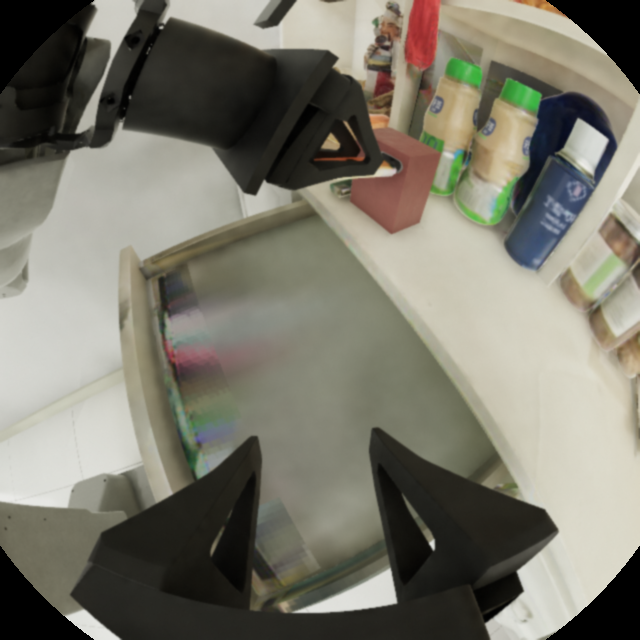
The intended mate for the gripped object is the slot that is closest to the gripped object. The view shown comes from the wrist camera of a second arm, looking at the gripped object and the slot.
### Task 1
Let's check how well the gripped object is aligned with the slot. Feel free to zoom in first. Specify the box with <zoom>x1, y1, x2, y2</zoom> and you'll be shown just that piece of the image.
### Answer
<zoom>350, 110, 450, 210</zoom>
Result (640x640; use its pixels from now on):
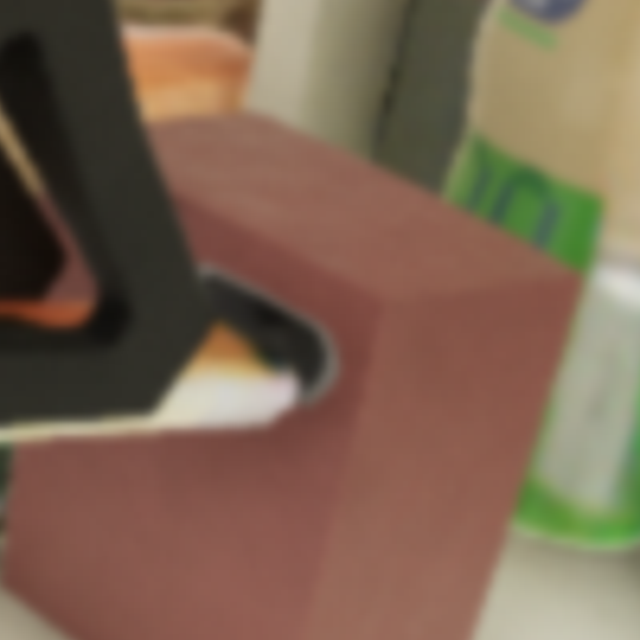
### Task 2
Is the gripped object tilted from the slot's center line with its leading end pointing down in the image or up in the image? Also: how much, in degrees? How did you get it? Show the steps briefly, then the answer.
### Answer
Leading end at (235, 364)
10 mm back along its center line: (179, 364)
If it were straight, that would be at (177, 376)
The difference has a component of 11.6 px up in the image
At about 7.97 px/mm, that's 11.6 / 7.97 = 1.5 mm
Its tail end leans asin(1.5 / 10) = 9° that way, so its leading end points down in the image
Answer: Down, 9 deg
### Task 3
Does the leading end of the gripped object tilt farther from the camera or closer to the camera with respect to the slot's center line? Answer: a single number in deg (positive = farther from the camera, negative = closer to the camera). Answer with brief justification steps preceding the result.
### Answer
Leading end at (235, 364)
10 mm back along its center line: (179, 364)
If it were straight, that would be at (177, 376)
The difference has a component of 4.1 px closer to the camera
At about 5.41 px/mm, that's 4.1 / 5.41 = 0.8 mm
Its tail end leans asin(0.8 / 10) = 5° that way, so its leading end points farther from the camera
Answer: 5
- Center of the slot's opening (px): (257, 334)
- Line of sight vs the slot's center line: 46 deg
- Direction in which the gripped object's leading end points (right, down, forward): [0.83, -0.36, 0.43]
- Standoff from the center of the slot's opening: 5.4 mm
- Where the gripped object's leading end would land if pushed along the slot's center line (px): (264, 357)
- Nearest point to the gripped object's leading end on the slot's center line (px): (227, 339)
